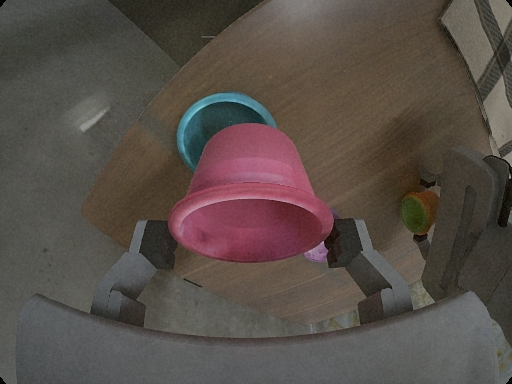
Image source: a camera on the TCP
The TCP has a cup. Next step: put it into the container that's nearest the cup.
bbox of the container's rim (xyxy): [183, 101, 271, 180]
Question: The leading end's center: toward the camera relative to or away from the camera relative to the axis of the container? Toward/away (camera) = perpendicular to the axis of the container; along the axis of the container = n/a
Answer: toward
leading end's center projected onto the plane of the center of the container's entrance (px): [249, 132]
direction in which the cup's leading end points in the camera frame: [-0.02, -0.81, 0.59]
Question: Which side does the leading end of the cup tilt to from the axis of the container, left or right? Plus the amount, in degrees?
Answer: left, 1°
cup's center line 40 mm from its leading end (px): [250, 226]
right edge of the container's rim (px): [271, 148]
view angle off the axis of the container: 28°
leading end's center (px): [250, 160]
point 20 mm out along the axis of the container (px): [224, 159]
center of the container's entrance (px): [227, 144]
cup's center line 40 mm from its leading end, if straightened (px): [251, 213]
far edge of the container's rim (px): [225, 180]
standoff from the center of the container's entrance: 36.6 mm
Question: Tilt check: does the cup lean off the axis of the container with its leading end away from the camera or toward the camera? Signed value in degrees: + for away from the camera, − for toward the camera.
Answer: -13
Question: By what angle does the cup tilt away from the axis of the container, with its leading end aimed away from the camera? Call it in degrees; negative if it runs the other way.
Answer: -13
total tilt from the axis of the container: 13°
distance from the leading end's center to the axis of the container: 18.5 mm
